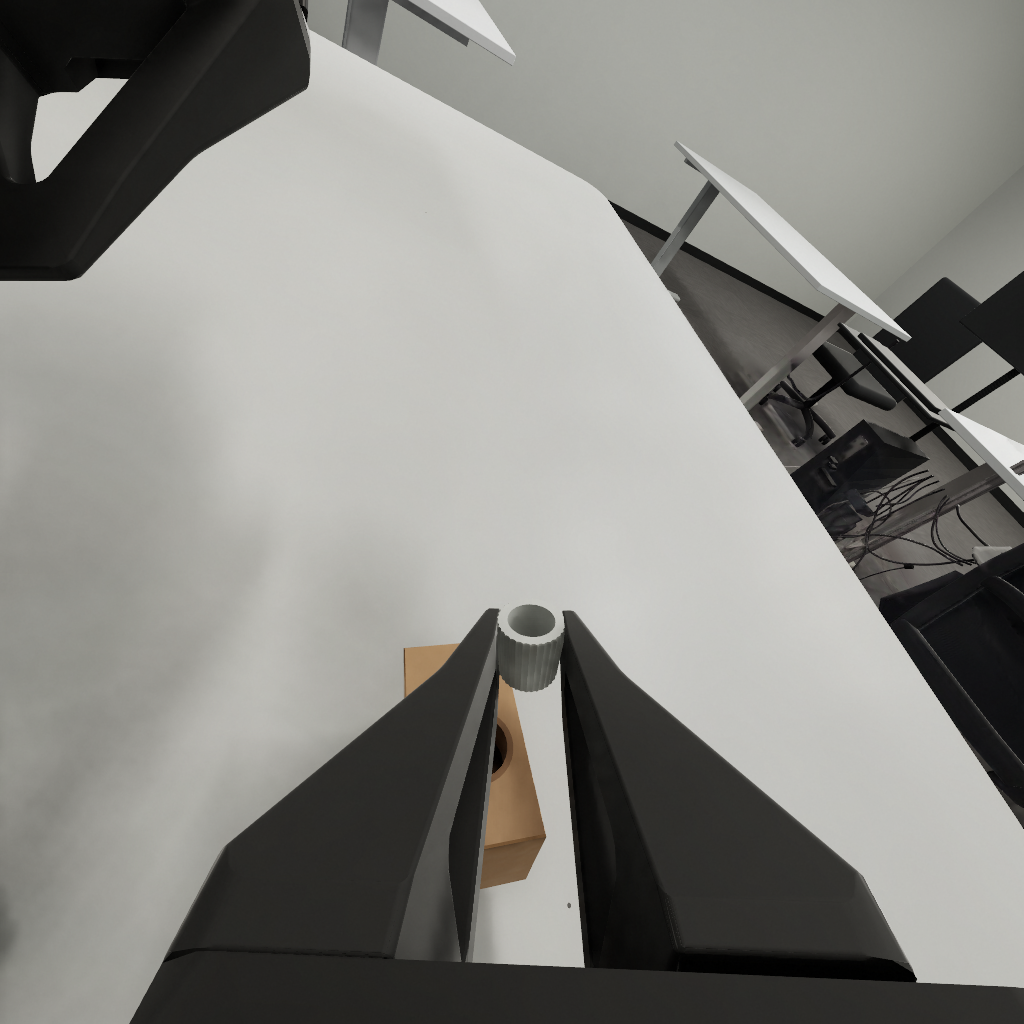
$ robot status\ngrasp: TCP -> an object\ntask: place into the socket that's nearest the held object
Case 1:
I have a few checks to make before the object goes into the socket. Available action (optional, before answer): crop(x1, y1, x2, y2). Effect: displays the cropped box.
crop(370, 550, 610, 790)
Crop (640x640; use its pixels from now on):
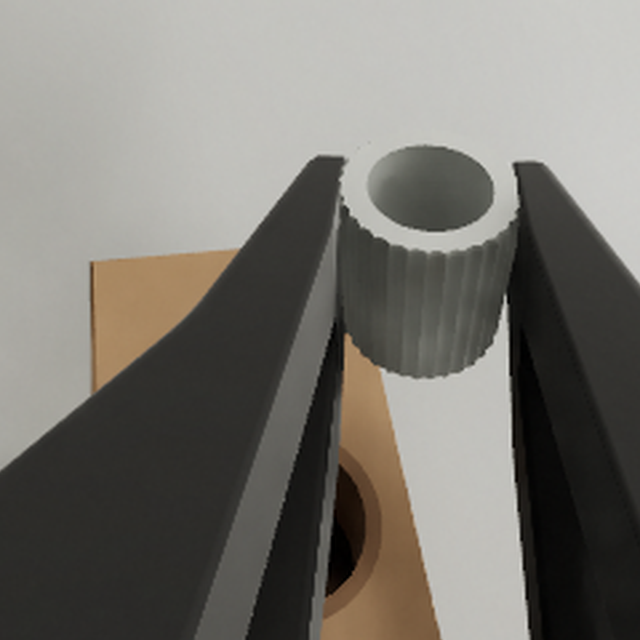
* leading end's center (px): (419,321)
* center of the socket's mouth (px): (283,520)
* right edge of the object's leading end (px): (497,334)
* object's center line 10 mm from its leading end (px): (426,239)
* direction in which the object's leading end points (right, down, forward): [-0.04, 0.88, 0.47]

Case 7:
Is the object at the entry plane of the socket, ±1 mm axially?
no
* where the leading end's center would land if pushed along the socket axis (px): (383,457)
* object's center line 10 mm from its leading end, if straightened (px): (437,254)
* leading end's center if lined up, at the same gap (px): (308,385)

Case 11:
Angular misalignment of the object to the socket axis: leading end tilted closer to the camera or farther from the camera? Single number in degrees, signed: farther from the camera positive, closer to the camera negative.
-8

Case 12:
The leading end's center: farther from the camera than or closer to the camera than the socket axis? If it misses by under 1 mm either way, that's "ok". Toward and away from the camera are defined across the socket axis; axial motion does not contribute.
farther

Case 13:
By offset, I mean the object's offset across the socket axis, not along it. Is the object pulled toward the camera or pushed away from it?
pushed

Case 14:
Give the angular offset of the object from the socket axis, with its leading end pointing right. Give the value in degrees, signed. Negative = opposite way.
+7

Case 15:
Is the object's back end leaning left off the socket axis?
yes
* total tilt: 10°
